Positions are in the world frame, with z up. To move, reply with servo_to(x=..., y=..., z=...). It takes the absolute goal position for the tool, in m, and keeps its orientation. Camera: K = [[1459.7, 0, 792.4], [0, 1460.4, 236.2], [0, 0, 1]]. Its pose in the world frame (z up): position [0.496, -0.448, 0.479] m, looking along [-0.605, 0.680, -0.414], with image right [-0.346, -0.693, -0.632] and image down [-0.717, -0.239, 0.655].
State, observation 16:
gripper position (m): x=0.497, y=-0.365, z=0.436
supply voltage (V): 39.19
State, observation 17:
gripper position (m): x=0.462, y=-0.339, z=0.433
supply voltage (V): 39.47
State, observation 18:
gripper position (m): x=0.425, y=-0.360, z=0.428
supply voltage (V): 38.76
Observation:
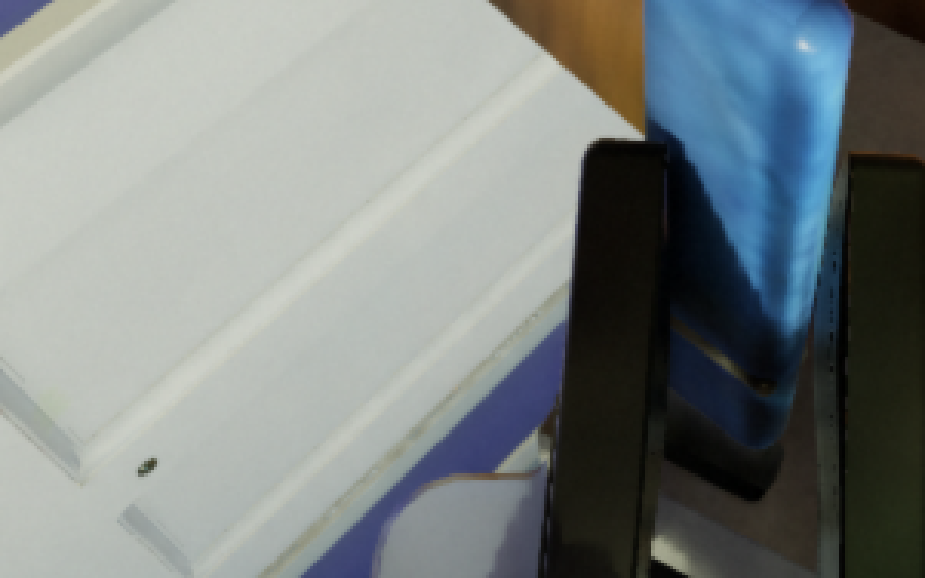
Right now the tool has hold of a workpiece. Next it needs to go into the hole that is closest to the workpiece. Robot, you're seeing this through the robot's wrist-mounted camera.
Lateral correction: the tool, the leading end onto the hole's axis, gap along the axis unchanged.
servo_to(x=0.425, y=-0.360, z=0.428)
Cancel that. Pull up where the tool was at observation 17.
x=0.462, y=-0.339, z=0.433
